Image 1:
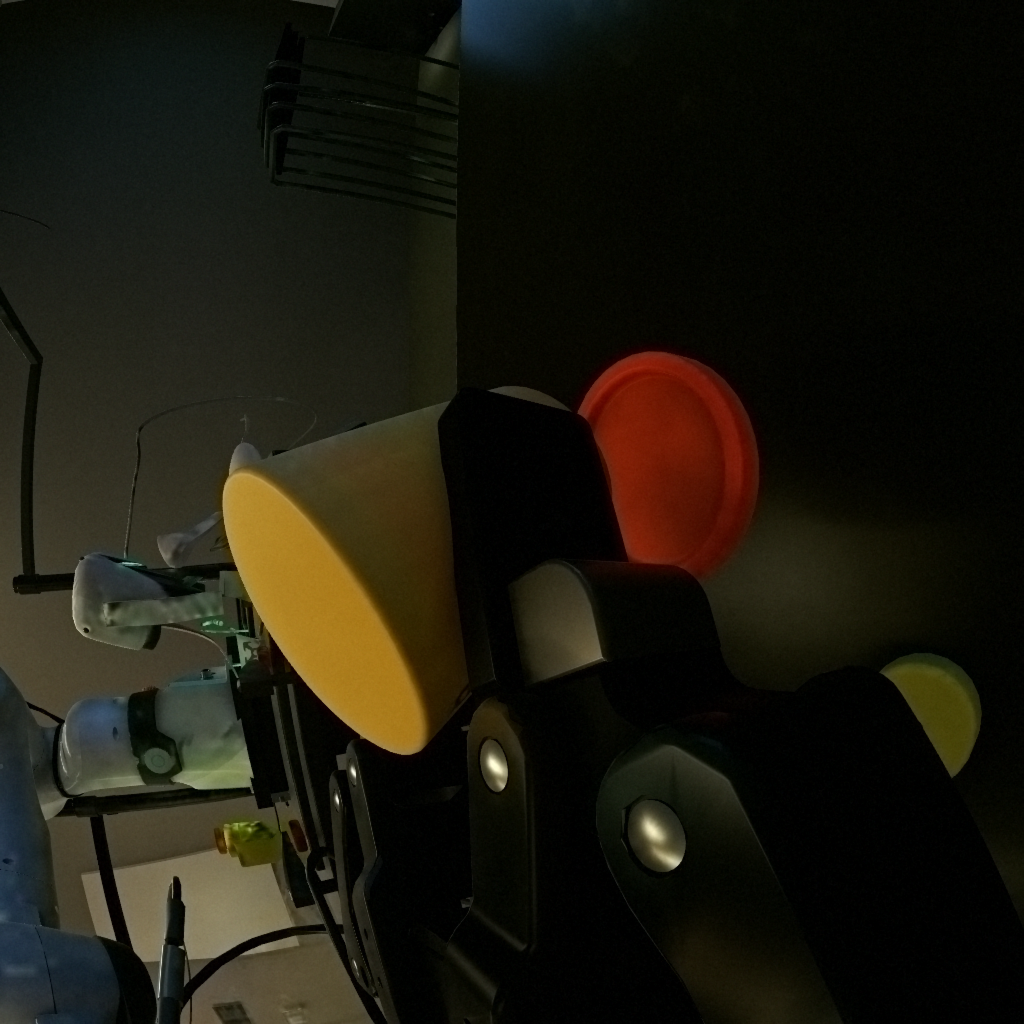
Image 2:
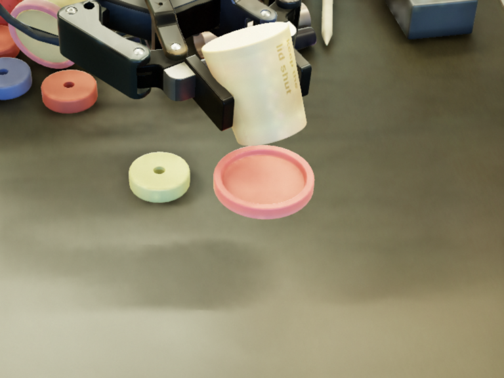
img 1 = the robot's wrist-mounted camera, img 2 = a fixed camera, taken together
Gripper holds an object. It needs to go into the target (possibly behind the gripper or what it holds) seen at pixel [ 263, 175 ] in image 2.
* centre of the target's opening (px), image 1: (640, 470)
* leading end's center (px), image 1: (528, 478)
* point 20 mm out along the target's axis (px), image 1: (571, 470)
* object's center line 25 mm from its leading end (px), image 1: (440, 535)
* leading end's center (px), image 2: (272, 132)
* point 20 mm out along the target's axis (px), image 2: (265, 146)
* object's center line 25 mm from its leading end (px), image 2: (259, 87)
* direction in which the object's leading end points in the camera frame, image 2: [0.27, 0.91, 0.32]
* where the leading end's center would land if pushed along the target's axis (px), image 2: (269, 173)
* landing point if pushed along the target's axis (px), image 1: (629, 476)
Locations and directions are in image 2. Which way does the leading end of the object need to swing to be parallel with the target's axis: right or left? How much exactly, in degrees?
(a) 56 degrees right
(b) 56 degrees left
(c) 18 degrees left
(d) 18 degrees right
c
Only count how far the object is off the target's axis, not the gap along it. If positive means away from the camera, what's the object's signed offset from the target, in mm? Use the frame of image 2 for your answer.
+1.6 mm
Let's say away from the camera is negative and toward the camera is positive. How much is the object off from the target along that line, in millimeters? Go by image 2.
-1.6 mm
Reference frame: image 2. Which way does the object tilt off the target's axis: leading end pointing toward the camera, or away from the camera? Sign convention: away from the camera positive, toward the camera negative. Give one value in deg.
-20
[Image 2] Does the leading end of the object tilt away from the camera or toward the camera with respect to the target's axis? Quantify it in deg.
toward, 20 degrees
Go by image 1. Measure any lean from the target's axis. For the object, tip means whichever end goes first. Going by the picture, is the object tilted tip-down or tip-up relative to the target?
tip-up
